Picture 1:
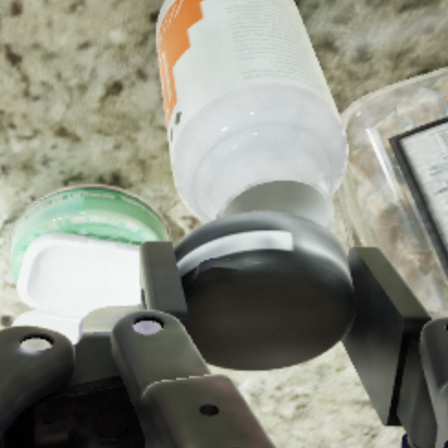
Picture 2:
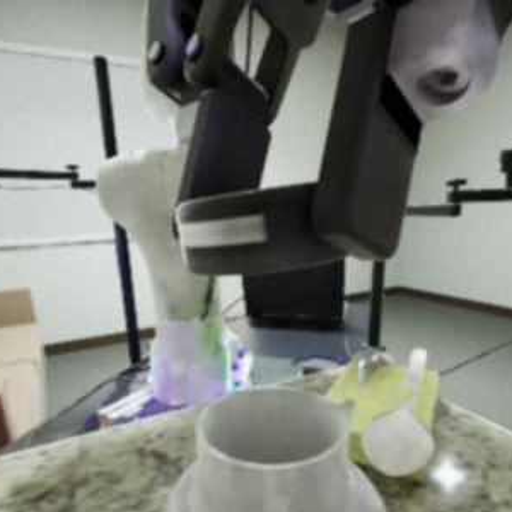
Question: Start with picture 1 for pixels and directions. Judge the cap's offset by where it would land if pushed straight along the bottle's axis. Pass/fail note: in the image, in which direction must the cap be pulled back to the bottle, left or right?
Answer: Right

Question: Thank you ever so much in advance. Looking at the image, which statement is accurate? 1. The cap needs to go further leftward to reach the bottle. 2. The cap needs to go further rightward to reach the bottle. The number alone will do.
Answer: 2

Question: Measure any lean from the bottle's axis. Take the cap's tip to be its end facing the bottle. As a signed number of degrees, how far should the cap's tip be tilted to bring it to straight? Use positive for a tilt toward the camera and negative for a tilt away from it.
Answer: -3°

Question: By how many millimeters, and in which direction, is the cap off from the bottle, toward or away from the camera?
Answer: 18 mm toward the camera

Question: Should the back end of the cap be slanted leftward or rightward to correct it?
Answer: It should be slanted rightward.
